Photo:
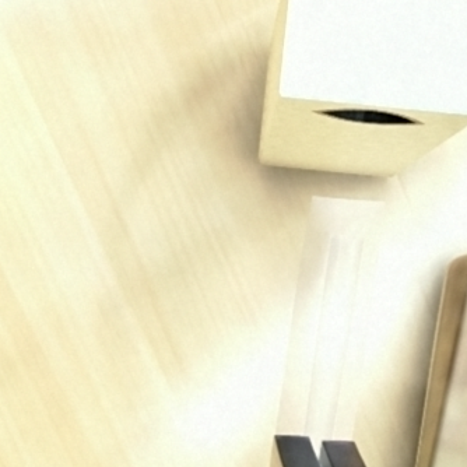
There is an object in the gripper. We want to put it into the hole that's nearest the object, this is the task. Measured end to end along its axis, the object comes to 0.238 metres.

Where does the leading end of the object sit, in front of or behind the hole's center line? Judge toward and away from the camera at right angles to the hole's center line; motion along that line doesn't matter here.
In front
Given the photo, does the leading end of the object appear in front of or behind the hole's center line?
In front
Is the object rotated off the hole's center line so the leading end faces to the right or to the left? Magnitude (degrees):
Right, 1 degree
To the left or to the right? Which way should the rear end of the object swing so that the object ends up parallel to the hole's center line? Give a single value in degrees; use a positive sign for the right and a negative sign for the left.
1
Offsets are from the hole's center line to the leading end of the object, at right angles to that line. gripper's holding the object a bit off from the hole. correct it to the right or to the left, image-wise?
to the right
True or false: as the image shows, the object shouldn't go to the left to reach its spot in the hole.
True
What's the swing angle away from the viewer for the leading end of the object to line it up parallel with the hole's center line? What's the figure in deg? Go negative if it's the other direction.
14
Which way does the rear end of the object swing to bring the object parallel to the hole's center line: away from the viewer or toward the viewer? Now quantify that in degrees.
Toward, 14 degrees
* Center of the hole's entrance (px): [369, 116]
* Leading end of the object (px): [348, 198]
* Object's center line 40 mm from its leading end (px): [319, 401]
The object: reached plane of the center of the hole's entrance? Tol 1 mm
No
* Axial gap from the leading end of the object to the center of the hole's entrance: 16 mm
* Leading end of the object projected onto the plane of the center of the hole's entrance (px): [359, 109]
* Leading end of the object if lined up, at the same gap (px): [358, 203]
